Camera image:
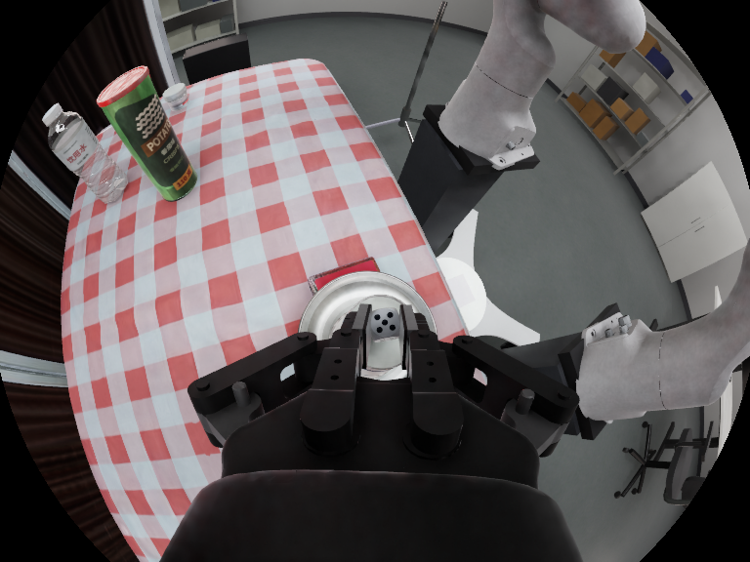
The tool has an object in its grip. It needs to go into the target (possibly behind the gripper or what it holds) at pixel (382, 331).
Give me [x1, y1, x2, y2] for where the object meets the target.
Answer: [310, 260, 450, 400]
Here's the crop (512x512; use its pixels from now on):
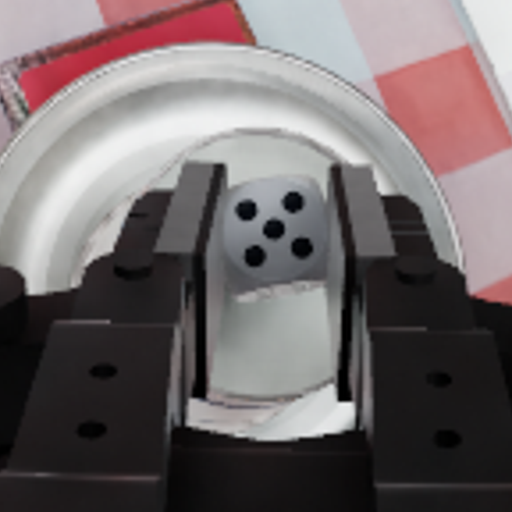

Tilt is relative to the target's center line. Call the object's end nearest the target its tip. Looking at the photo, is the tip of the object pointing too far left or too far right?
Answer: It's pointing too far right.

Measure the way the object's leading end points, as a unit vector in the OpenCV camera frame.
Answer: [0.04, 0.34, 0.94]

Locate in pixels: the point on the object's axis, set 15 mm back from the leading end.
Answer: (274, 232)

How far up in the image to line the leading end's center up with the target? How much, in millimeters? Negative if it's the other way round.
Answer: -0.4

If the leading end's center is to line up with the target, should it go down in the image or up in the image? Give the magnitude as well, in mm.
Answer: Down, 0.4 mm

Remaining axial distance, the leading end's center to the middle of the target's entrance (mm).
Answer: Hard to tell from nearly end-on: probably 4 to 24 mm. A look from the side would help.

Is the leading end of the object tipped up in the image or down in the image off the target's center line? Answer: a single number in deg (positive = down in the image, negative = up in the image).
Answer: +1

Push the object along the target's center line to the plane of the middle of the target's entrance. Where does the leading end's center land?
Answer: (260, 259)

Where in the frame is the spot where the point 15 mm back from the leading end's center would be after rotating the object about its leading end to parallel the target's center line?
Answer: (294, 233)

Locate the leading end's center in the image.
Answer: (274, 248)

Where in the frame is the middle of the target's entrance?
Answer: (264, 261)
